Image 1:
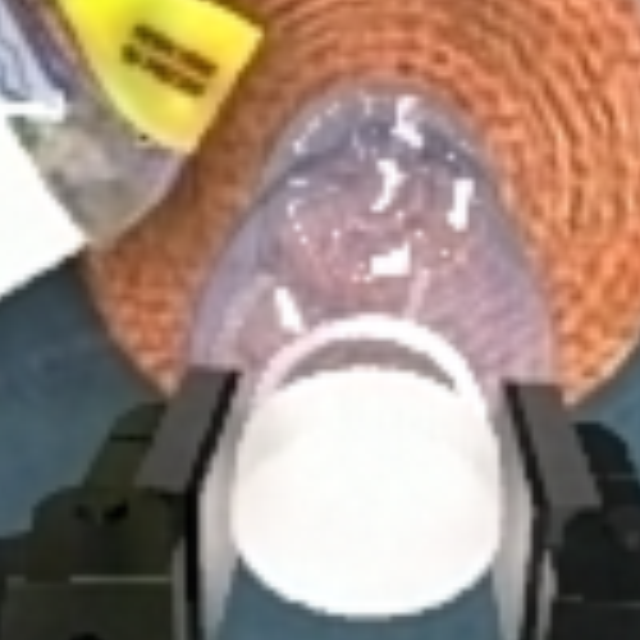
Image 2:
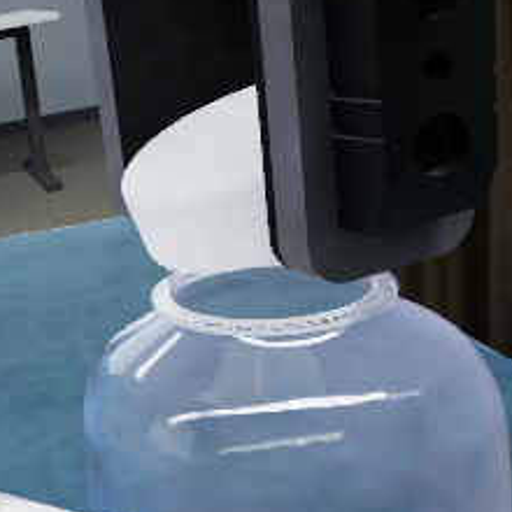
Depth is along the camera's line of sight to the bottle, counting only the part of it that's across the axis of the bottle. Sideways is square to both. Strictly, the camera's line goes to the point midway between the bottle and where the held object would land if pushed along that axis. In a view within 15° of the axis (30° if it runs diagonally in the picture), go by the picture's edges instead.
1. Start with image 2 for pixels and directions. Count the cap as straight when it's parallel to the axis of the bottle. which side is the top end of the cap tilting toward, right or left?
left
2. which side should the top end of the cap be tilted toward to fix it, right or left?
right
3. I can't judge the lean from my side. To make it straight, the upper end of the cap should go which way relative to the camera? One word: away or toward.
away
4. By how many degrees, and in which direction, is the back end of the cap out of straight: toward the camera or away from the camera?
12°, toward the camera
